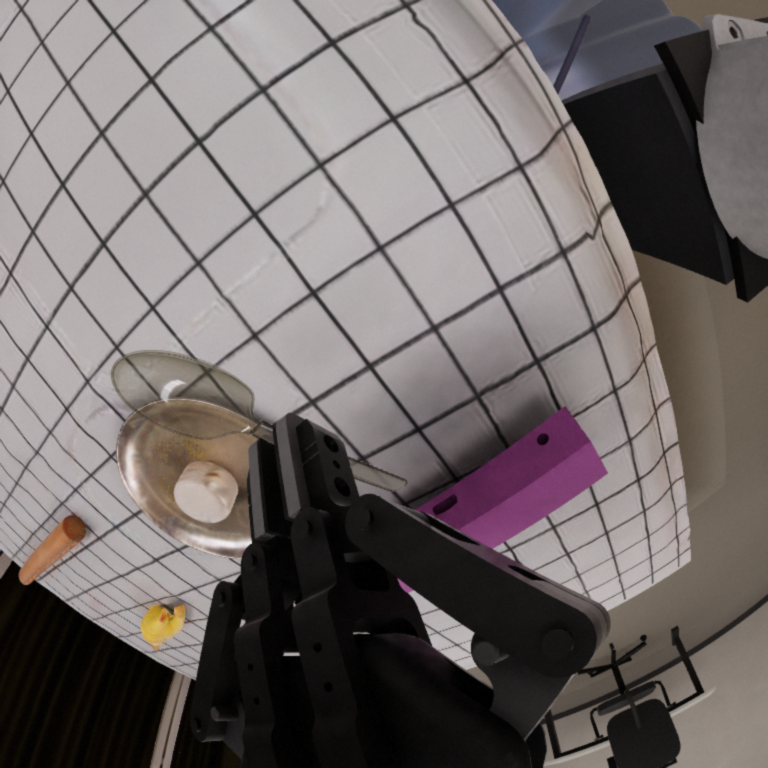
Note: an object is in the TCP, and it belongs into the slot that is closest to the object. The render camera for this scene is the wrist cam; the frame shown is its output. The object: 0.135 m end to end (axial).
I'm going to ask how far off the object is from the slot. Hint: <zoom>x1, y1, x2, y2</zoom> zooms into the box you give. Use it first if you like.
<zoom>340, 420, 490, 570</zoom>
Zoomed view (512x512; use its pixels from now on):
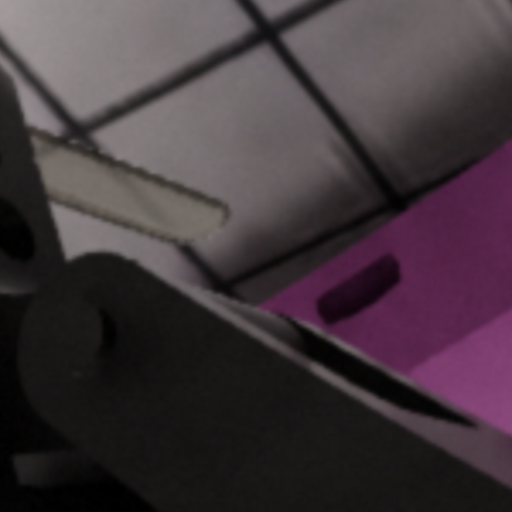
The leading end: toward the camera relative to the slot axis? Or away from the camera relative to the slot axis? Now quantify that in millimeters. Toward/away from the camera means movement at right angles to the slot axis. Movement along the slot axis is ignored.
Away, 10.3 mm
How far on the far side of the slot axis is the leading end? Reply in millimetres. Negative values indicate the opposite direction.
10.3
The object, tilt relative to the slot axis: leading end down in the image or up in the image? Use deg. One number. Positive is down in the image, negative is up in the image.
-3.4
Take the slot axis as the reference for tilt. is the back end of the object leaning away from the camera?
no
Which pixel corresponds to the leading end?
[216, 230]
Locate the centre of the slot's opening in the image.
[359, 291]
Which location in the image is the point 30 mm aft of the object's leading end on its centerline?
[77, 178]
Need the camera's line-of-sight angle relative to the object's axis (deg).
36.8 degrees
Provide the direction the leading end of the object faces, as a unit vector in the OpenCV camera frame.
[0.60, 0.41, 0.69]
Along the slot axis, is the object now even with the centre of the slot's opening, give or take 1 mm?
No
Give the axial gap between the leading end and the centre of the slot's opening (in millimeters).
22.9 mm
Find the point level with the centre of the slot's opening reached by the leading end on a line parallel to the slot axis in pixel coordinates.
[306, 273]
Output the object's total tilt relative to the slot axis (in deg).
6.0 degrees
